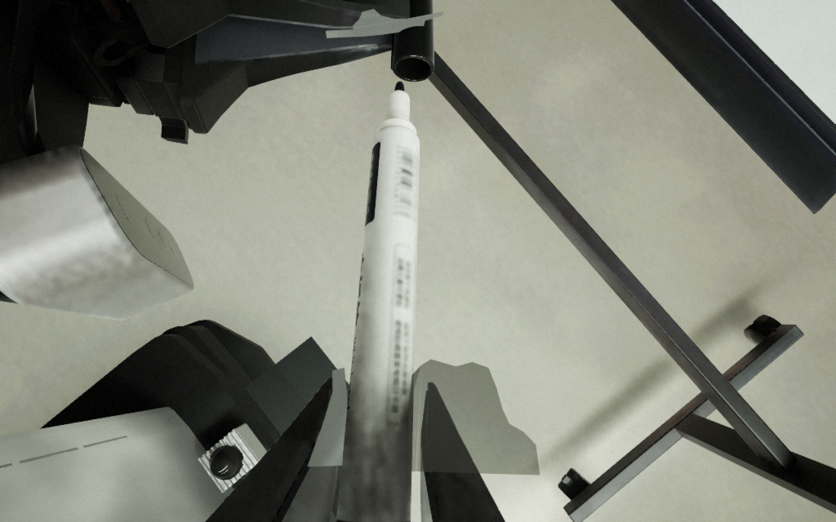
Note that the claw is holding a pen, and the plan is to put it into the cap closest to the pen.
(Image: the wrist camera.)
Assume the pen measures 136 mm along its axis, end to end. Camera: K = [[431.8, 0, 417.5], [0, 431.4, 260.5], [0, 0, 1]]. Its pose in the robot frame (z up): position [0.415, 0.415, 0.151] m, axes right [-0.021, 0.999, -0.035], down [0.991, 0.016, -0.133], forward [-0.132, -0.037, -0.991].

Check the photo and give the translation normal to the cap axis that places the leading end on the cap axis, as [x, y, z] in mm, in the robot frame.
[-0.2, 4.7, 3.7]
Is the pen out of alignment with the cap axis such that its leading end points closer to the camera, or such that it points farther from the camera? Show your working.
If it were straight, the pen would be seen about 57° from end-on
It's seen about 41° from end-on
Its back end leans 57 - 41 = 16° closer to the camera, so its leading end points farther from the camera
=> Farther
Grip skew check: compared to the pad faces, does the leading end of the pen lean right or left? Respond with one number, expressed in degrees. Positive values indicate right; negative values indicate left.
0
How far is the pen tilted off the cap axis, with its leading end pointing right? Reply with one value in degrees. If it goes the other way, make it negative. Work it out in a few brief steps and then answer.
Leading end at [400, 82]
50 mm back along its center line: [392, 202]
If it were straight, that would be at [395, 221]
The difference has a component of 2.3 px left
At about 3.22 px/mm, that's 2.3 / 3.22 = 0.7 mm
Its back end leans asin(0.7 / 50) = 1° that way, so its leading end points right
=> +1
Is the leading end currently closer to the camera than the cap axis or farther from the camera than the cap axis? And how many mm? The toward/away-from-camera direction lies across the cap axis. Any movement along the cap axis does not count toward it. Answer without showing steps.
4.1 mm farther
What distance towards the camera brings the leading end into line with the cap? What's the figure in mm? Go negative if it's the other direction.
+4.1
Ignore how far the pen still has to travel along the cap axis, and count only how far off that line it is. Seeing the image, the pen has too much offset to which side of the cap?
The left
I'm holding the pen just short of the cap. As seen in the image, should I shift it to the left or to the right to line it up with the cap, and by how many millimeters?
To the right, 4.4 mm
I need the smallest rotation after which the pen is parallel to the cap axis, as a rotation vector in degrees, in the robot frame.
[0, 15, 0]
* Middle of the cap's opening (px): [413, 69]
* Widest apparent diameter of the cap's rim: 34 px
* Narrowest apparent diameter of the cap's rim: 21 px
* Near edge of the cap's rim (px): [413, 58]
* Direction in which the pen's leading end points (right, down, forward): [0.02, -0.90, 0.44]
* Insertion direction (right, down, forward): [0.02, -0.98, 0.19]
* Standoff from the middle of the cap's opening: 2.3 mm
